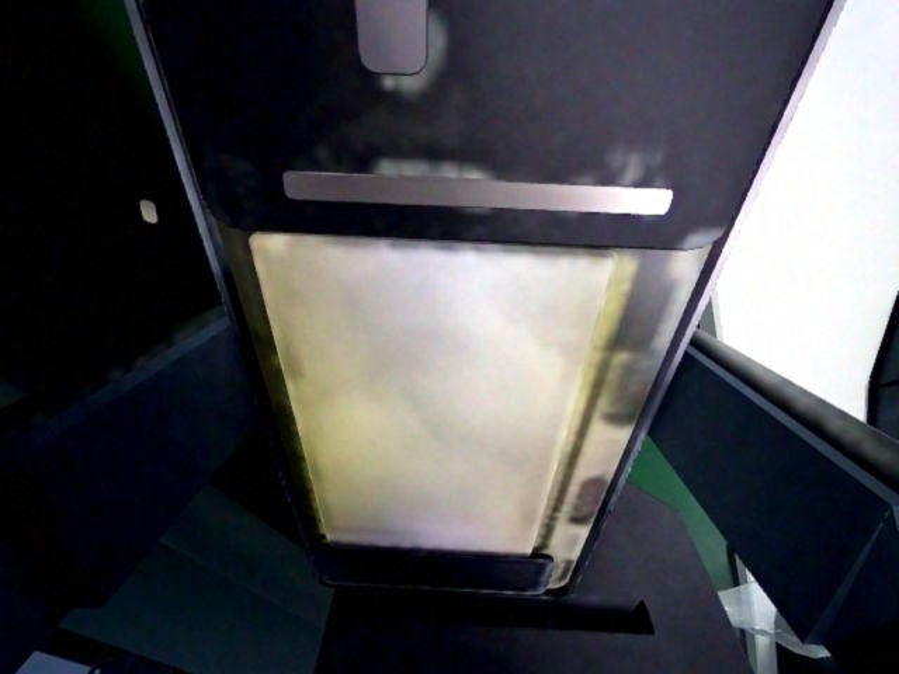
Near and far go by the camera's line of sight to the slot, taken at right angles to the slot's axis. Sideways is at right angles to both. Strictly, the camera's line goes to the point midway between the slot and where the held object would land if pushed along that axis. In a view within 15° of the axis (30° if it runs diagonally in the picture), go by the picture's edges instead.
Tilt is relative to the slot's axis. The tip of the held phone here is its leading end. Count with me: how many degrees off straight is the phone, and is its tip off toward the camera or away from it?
3 degrees, toward the camera.
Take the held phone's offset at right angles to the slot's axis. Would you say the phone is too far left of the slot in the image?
Yes
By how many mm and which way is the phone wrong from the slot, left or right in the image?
29 mm left
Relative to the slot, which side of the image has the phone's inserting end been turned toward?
Right
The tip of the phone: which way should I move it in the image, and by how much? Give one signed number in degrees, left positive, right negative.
2°
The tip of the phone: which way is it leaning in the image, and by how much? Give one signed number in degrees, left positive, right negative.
-2°
